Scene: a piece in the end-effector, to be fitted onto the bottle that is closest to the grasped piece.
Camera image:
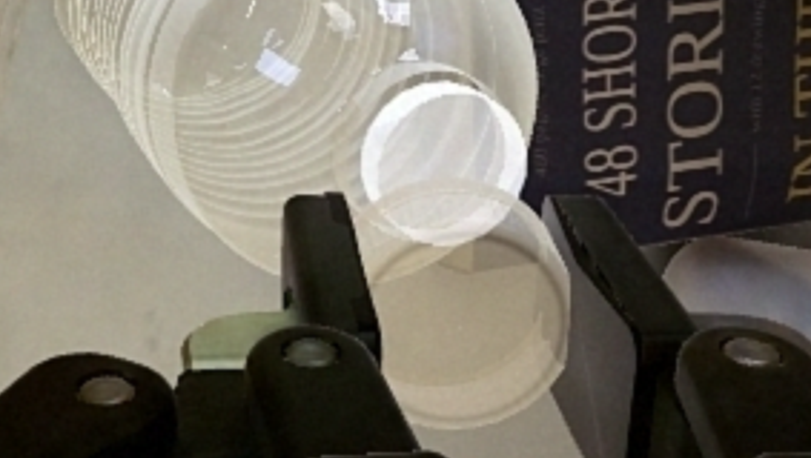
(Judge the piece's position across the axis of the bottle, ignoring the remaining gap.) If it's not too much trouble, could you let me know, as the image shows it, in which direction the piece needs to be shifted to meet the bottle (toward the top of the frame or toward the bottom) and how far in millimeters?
Toward the top of the frame, 7 mm
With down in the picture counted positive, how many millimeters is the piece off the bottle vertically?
7 mm
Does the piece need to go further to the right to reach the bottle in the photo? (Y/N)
Y
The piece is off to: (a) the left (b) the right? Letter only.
a
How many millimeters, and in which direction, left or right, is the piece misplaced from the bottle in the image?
11 mm, left
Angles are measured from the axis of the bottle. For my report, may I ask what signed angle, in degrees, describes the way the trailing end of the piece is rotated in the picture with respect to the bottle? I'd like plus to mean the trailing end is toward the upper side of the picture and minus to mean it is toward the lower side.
-5°
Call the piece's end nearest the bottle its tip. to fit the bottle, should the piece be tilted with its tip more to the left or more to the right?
left
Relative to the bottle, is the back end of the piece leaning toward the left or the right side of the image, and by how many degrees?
Toward the left side, 12 degrees
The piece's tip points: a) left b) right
b
